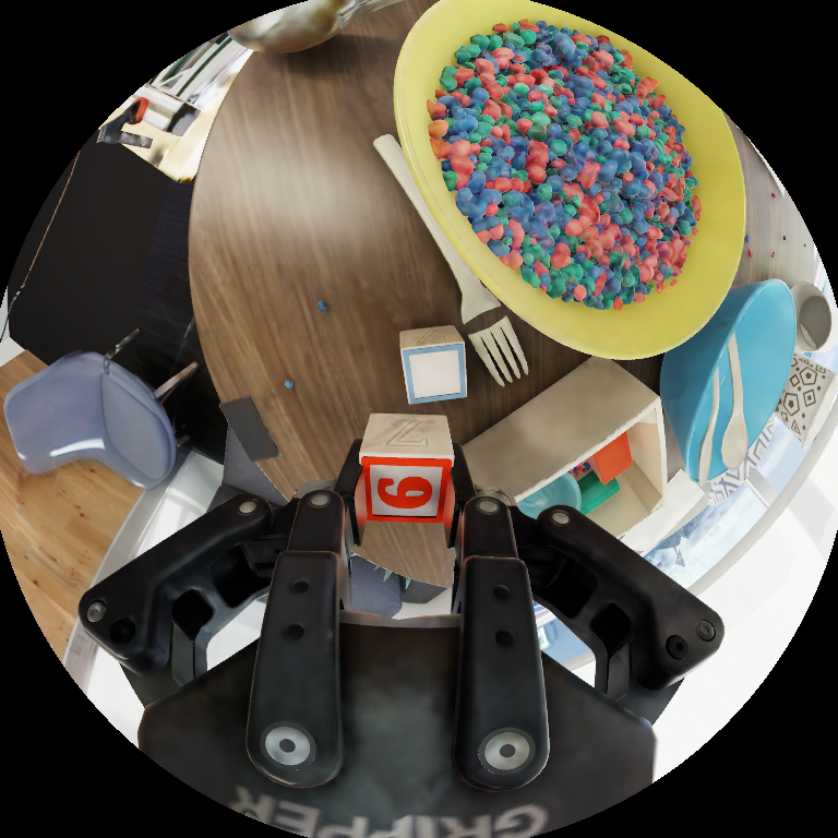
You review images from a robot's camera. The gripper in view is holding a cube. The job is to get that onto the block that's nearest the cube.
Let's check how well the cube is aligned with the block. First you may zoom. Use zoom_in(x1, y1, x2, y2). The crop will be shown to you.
zoom_in(290, 280, 550, 540)
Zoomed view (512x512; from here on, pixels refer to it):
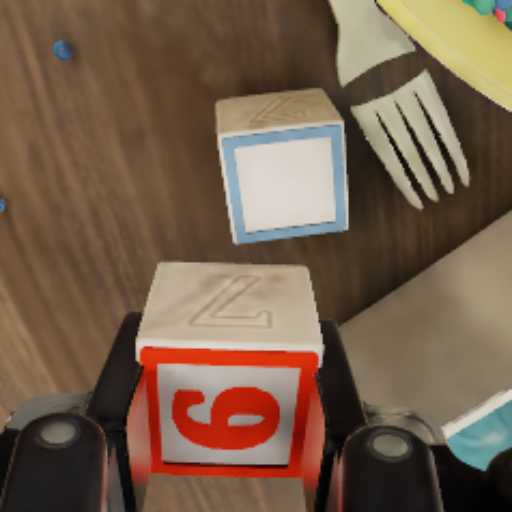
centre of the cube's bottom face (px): (230, 325)
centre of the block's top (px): (287, 186)
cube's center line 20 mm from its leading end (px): (228, 383)
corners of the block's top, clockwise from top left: (220, 139), (342, 124), (347, 230), (236, 245)
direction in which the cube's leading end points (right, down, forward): [-0.02, -0.46, 0.89]
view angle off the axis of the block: 26°
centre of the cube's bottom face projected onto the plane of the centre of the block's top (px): (225, 253)
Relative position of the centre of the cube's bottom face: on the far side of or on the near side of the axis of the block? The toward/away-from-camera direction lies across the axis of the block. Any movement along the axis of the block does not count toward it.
far side
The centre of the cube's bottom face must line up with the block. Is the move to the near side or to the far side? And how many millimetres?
near side, 15.7 mm
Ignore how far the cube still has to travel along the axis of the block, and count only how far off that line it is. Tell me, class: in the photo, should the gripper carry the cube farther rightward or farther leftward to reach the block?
It should carry it farther rightward.
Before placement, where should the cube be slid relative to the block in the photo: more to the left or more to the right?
It should be slid more to the right.
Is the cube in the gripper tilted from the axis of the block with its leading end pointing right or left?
right
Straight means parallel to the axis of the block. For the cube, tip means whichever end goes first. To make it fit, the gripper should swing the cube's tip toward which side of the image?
Left
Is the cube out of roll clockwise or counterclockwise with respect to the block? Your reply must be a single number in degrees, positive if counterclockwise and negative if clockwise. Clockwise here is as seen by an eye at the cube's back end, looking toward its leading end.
-9
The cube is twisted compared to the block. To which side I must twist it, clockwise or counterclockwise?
Counterclockwise
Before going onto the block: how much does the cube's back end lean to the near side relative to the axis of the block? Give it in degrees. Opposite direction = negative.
6
